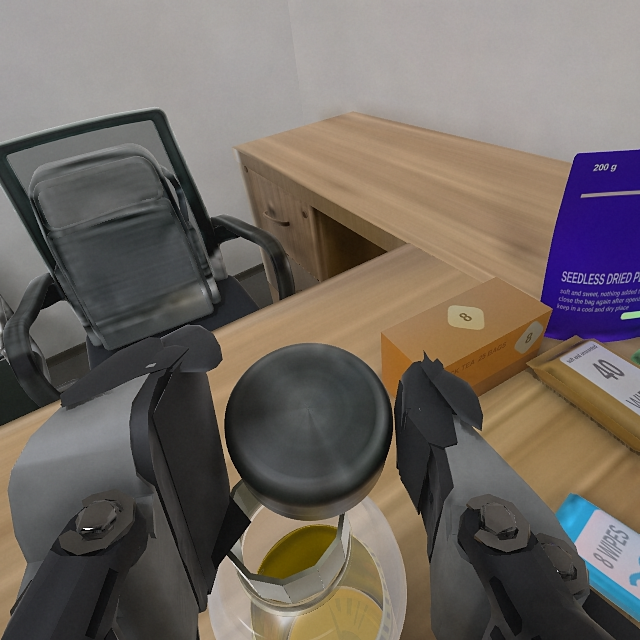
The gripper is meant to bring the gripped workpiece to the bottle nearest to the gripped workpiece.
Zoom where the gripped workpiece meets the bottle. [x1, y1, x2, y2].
[170, 260, 550, 640]
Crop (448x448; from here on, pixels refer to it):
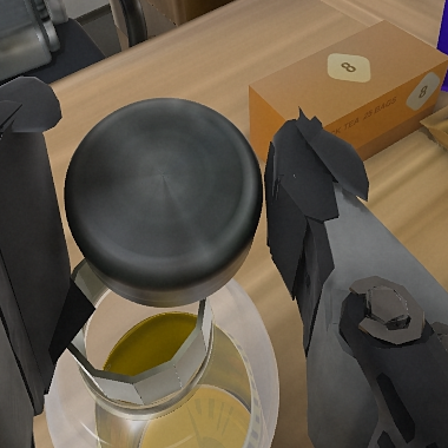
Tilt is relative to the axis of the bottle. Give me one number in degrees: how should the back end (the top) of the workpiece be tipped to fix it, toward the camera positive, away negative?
-13°
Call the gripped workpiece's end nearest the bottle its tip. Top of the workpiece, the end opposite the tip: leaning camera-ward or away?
Camera-ward
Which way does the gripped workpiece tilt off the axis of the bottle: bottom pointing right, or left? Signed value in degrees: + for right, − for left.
-1
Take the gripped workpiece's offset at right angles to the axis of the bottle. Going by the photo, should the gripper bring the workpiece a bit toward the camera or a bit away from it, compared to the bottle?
A bit toward the camera, 8.0 mm.
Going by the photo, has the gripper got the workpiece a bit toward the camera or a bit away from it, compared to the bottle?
A bit away from the camera, 8.0 mm.
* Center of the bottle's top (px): (133, 296)
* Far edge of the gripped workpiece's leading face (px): (140, 137)
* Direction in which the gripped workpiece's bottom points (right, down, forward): [0.02, 0.61, 0.79]
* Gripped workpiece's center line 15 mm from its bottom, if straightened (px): (156, 171)
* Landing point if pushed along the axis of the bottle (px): (175, 247)
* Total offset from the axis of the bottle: 15.7 mm
